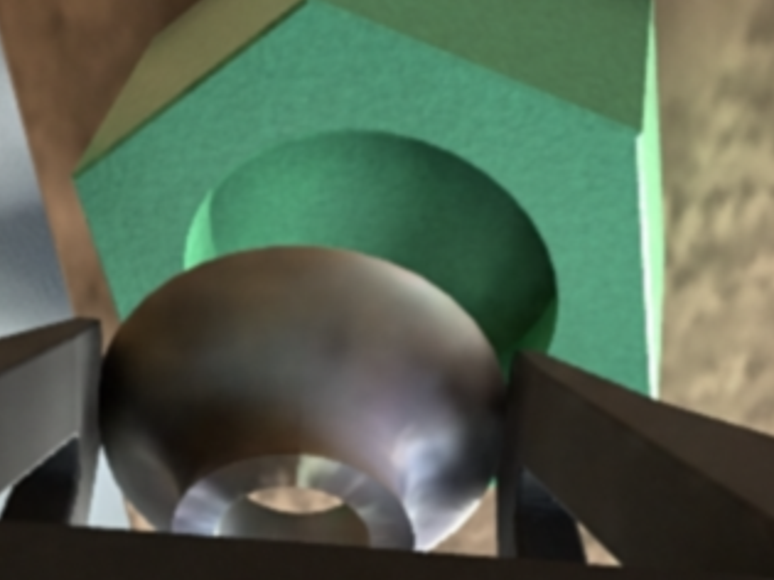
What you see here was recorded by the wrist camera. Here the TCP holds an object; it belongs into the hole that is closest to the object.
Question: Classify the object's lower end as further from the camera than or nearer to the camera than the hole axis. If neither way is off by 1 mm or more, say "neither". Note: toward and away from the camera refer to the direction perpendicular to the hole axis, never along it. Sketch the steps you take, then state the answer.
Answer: Leading end at [302, 400], hole at [366, 297]
Gap along the axis ≈ 23.7 mm
Pushed straight in, it lands at [342, 272]
Its miss has a component of 17.2 px nearer to the camera
Scale that way ≈ 6.83 px/mm
Offset = 17.2 / 6.83 = 2.5 mm
So: nearer
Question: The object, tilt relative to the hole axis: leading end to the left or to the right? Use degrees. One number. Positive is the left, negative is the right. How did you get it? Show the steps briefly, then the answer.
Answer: Leading end at [302, 400]
10 mm back along its center line: [297, 466]
If it were straight, that would be at [282, 463]
The difference has a component of 15.6 px to the right
At about 9.91 px/mm, that's 15.6 / 9.91 = 1.6 mm
Its rear end leans asin(1.6 / 10) = 9° that way, so its leading end points to the left
So: 9
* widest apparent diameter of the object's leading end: 400 px
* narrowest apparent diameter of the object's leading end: 298 px
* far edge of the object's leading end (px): [263, 533]
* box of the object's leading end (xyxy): [104, 236, 504, 537]
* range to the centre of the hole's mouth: 17.5 cm
